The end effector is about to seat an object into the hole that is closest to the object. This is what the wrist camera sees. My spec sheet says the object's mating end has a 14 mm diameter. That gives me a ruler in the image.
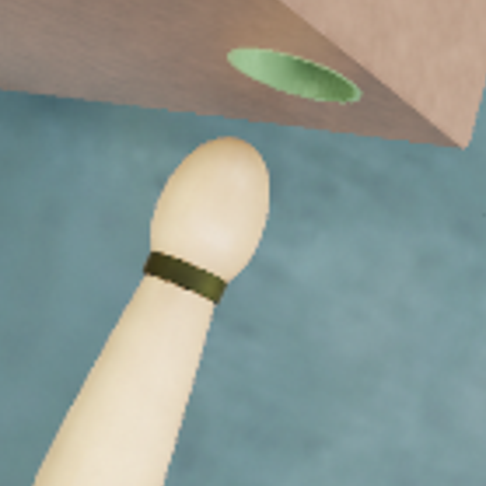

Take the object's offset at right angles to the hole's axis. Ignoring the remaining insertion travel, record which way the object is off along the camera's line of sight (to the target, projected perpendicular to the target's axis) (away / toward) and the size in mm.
Away, 19 mm
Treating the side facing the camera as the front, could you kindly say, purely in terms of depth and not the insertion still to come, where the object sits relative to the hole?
Behind it
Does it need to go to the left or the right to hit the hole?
right
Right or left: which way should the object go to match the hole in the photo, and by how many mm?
Right, 4 mm
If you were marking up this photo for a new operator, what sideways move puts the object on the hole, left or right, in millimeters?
Right, 4 mm
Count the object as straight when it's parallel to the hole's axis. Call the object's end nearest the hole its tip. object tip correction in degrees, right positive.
-5
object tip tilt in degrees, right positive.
5
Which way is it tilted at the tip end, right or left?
right
